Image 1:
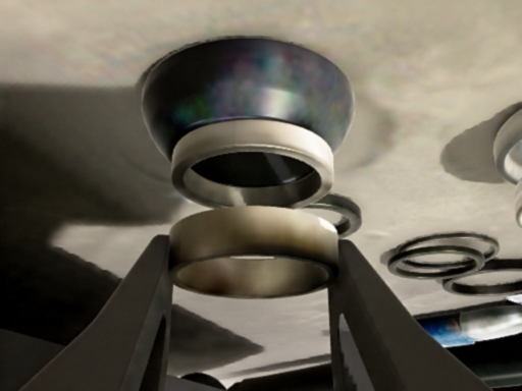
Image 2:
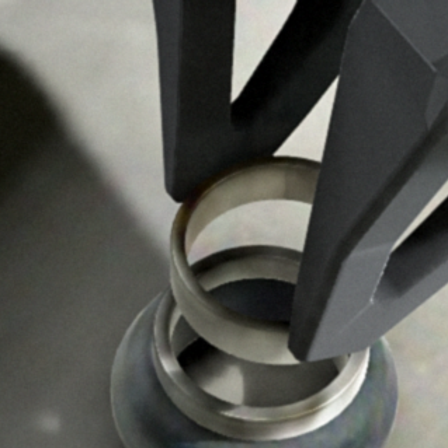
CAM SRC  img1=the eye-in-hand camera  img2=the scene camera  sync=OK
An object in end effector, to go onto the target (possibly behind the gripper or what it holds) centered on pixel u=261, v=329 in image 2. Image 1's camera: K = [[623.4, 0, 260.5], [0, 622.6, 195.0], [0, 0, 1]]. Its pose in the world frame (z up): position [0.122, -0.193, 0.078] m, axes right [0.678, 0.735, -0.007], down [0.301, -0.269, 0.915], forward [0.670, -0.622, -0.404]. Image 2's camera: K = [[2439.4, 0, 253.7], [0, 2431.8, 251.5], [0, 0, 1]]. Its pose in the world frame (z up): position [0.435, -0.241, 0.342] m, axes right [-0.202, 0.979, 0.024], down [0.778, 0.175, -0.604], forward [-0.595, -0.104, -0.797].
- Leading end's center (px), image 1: x=253, y=236
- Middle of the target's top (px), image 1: x=252, y=184
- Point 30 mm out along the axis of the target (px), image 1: x=250, y=321
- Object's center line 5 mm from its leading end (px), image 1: x=253, y=260
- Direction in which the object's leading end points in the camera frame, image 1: [0.00, -0.92, 0.39]
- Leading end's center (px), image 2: x=279, y=275
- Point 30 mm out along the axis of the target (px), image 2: x=266, y=215
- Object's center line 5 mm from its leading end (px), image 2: x=280, y=256
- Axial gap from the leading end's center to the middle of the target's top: 13.2 mm
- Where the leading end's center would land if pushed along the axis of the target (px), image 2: x=276, y=323
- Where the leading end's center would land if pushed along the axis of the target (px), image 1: x=254, y=178

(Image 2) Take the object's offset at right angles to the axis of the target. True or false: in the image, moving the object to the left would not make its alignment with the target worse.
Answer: True

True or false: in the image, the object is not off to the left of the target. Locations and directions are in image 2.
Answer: True

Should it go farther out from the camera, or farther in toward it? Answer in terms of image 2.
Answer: Farther in toward the camera, 1.4 mm.

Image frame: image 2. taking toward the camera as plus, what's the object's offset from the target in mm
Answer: -1.4 mm

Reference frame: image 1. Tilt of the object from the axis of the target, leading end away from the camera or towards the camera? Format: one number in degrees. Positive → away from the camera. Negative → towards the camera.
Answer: -1
